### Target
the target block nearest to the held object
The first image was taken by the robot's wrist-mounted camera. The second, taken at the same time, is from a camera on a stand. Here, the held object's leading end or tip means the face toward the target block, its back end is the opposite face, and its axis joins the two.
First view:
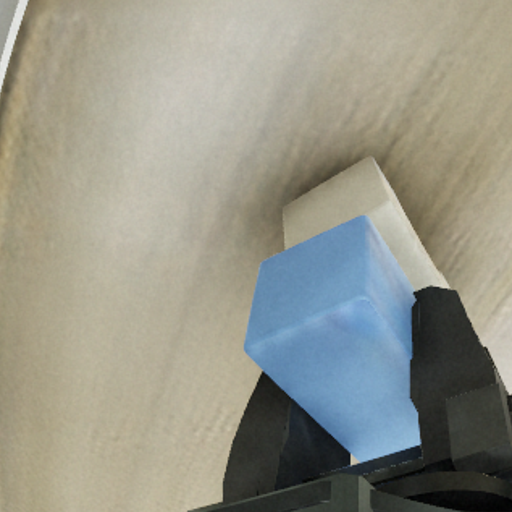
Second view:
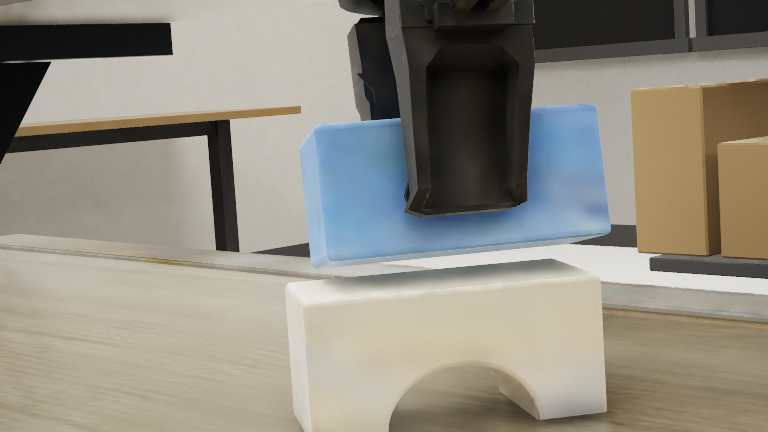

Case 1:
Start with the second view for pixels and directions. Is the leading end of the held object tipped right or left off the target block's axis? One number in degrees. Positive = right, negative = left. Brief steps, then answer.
Leading end at (458, 252)
10 mm back along its center line: (452, 206)
If it were straight, that would be at (455, 206)
The difference has a component of 2.4 px left
At about 4.66 px/mm, that's 2.4 / 4.66 = 0.5 mm
Its back end leans asin(0.5 / 10) = 3° that way, so its leading end points right
Final answer: 3
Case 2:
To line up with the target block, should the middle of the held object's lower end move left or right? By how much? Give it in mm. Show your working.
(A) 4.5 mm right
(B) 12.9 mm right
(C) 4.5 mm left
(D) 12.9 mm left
Leading end at (458, 252), target block at (438, 278)
Gap along the axis ≈ 4.4 mm
Pushed straight on, it lands at (459, 272)
Its miss has a component of 21.1 px right
Scale that way ≈ 4.69 px/mm
Offset = 21.1 / 4.69 = 4.5 mm
Final answer: C
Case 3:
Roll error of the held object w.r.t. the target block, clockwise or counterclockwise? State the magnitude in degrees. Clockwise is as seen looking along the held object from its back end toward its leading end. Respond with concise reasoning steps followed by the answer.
Across its leading end, its midline runs from (319, 266) to (591, 238)
Matched to the target block, that would run from (319, 266) to (591, 239)
So it's rolled about 0°
Final answer: 0 degrees
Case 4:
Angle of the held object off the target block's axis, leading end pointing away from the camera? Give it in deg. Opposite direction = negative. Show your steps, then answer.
If it were straight, the held object would be seen about 82° from end-on
It's seen about 93° from end-on
Its back end leans 93 - 82 = 11° farther from the camera, so its leading end points closer to the camera
Final answer: -11
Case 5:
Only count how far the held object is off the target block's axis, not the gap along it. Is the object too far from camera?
Yes
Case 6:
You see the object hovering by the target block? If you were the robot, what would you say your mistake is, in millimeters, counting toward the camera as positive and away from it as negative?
-6.2 mm
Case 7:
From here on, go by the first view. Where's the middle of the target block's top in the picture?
(396, 316)
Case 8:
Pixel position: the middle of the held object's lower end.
(372, 321)
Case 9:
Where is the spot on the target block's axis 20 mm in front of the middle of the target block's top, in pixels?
(414, 367)
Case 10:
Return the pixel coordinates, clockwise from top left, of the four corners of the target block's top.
(284, 263), (392, 200), (486, 358), (400, 404)
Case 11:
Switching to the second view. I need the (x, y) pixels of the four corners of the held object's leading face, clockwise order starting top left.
(310, 269), (328, 261), (614, 233), (571, 243)
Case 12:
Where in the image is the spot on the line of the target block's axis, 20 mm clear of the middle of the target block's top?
(432, 183)
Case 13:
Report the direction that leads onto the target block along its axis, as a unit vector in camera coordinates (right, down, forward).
[0.06, 0.99, 0.10]
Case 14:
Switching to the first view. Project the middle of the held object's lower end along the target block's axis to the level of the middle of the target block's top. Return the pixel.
(369, 311)
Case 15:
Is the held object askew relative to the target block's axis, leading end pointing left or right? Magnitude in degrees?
right, 10 degrees
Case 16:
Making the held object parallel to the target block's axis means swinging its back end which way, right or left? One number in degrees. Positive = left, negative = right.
-10
